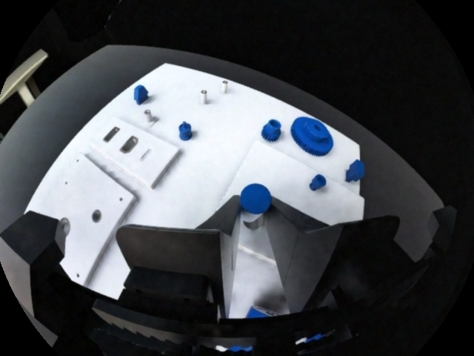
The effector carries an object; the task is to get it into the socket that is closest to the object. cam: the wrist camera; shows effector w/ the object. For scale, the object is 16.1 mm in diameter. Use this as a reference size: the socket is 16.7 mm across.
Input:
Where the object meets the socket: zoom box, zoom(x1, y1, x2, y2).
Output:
zoom(210, 160, 310, 260)
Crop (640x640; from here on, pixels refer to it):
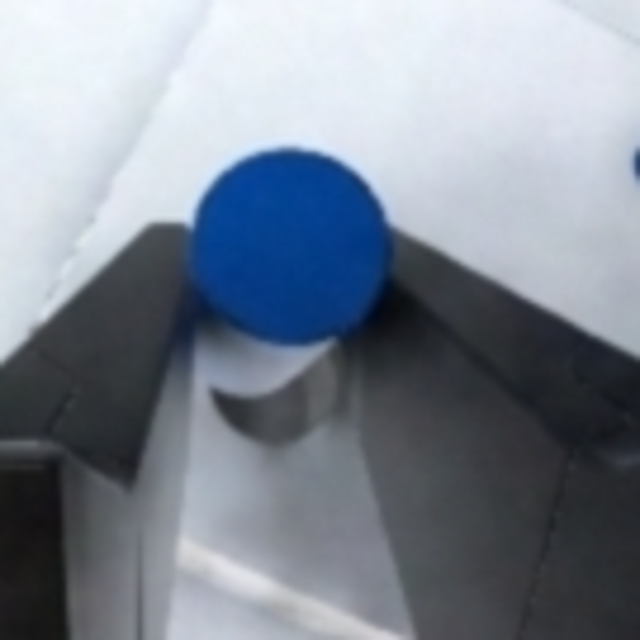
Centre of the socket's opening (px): [273, 380]
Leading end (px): [246, 331]
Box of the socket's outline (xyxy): [210, 318, 335, 442]
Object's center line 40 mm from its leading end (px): [279, 267]
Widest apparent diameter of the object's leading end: 132 px
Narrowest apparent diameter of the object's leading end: 129 px
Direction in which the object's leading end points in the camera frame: [-0.01, 0.33, 0.94]
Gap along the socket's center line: 10.1 mm
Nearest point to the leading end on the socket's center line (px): [292, 360]
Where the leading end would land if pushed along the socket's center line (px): [230, 352]

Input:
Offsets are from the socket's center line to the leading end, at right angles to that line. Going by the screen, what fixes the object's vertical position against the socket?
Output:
Bring it lower

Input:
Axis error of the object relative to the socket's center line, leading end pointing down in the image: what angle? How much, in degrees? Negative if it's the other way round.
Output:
-9

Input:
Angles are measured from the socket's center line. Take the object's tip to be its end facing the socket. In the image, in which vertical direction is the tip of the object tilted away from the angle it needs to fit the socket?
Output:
Up
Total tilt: 12 deg
